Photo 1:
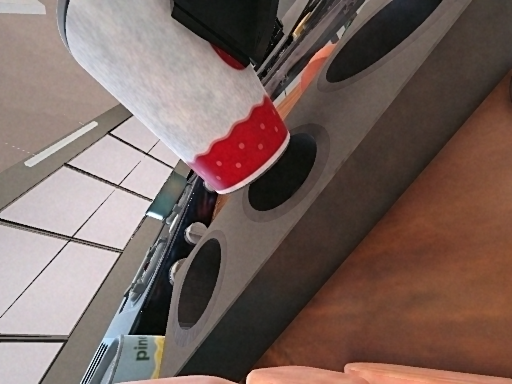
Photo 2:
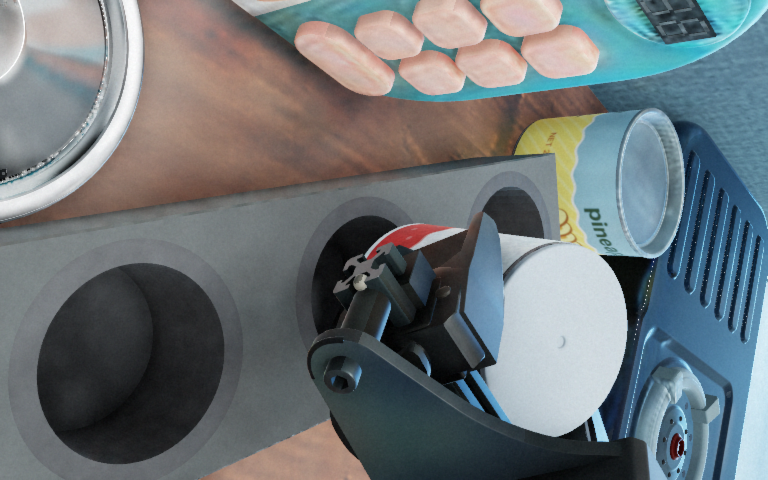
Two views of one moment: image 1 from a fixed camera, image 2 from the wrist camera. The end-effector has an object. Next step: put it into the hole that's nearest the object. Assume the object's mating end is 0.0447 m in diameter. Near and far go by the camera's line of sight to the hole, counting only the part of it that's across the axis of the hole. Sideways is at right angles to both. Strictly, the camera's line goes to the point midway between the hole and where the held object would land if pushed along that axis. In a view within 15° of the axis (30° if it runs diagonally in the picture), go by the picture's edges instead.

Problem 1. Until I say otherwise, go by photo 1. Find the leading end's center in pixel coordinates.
[250, 161]
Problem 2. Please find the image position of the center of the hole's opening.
[276, 170]
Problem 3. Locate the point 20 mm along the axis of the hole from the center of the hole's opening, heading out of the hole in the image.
[246, 147]
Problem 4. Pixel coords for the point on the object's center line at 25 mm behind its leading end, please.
[214, 116]
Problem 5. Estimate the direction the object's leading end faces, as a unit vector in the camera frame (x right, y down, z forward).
[0.59, 0.67, 0.46]
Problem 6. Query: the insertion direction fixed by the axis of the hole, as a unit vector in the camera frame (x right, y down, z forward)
[0.75, 0.47, 0.47]
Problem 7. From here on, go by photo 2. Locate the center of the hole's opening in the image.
[369, 291]
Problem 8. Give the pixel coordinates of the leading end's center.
[412, 298]
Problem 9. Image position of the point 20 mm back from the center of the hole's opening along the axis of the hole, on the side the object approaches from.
[419, 297]
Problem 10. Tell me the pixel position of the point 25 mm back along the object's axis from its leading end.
[465, 313]
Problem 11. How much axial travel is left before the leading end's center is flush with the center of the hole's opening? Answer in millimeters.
13 mm
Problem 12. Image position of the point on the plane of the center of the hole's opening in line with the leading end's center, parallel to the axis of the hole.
[379, 294]
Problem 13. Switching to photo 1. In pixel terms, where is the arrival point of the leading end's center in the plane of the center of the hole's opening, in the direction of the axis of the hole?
[270, 176]
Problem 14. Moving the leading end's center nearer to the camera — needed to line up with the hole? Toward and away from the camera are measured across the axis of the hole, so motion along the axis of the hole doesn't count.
Yes
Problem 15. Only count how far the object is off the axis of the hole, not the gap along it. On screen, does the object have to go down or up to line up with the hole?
Up
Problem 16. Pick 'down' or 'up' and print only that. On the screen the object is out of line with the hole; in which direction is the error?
down
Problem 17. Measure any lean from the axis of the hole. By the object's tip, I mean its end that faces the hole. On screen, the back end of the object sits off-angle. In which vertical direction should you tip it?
Down
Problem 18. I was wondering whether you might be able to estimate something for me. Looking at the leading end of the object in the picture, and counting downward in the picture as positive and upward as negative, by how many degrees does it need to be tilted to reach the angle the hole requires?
-14°
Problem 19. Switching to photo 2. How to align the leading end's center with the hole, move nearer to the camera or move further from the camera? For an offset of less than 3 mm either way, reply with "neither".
Nearer
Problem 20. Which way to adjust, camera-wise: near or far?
Near.
